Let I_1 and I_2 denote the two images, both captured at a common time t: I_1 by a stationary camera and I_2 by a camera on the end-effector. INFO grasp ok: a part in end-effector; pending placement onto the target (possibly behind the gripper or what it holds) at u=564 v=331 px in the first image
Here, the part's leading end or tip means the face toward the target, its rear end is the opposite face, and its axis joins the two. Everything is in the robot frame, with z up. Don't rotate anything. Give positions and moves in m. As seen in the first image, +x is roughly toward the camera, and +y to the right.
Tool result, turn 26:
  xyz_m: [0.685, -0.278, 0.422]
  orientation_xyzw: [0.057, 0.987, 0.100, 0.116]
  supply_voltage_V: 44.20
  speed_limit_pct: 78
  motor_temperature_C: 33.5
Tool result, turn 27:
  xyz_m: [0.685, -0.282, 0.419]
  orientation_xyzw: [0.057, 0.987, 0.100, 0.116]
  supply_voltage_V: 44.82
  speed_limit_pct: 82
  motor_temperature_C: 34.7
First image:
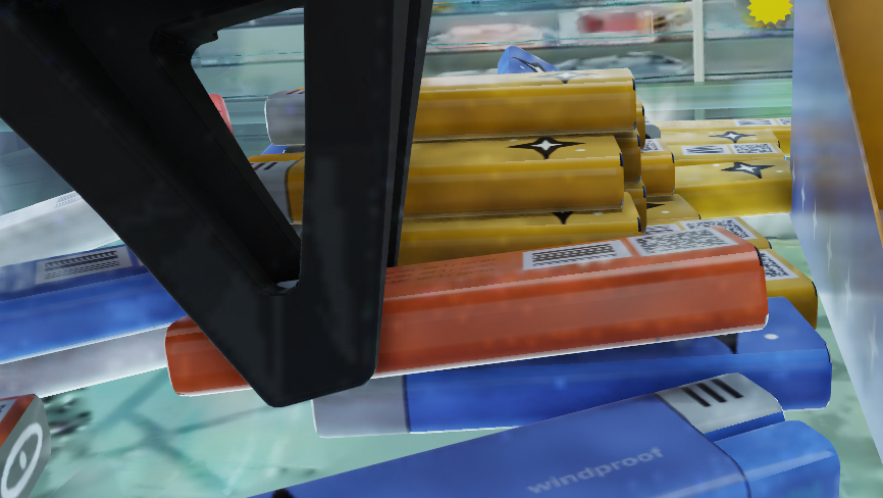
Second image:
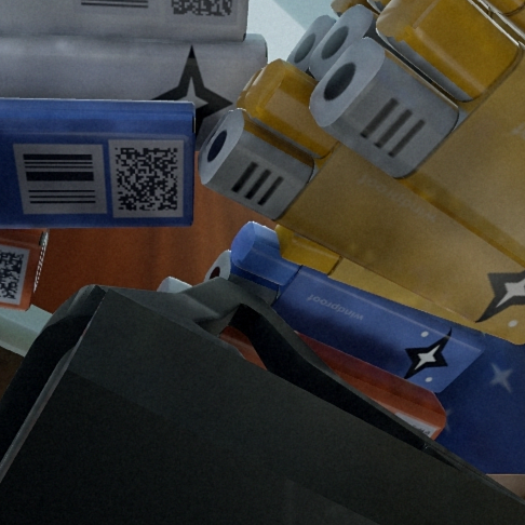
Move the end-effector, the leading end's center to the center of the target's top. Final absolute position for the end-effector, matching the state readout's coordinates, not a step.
[0.671, -0.266, 0.414]
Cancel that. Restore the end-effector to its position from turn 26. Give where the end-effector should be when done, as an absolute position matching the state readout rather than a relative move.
[0.685, -0.278, 0.422]
